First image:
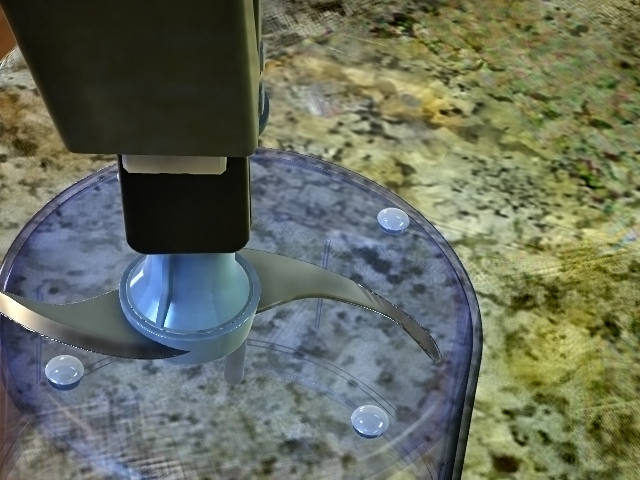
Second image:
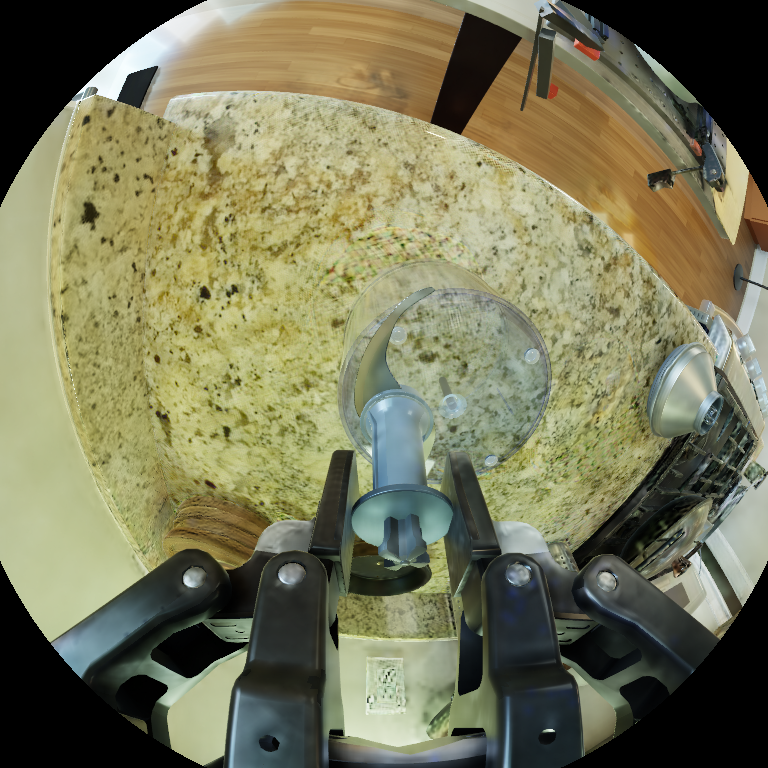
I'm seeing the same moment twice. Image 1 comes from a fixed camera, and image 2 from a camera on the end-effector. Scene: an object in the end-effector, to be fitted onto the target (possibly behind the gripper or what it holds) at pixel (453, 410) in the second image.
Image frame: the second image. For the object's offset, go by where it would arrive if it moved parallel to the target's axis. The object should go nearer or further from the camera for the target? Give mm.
Further, 20.6 mm.

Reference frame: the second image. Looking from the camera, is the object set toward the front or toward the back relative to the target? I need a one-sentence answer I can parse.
It is set toward the front.

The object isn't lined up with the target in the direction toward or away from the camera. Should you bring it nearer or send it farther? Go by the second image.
Farther

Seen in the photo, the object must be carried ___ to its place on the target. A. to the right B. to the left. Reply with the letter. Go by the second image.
A

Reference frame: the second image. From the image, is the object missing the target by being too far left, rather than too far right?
Yes

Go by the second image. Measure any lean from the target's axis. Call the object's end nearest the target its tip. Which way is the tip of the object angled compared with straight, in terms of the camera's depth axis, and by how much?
Away from the camera, 2°

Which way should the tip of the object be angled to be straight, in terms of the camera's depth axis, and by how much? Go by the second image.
Toward the camera, 2°

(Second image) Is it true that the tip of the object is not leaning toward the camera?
Yes
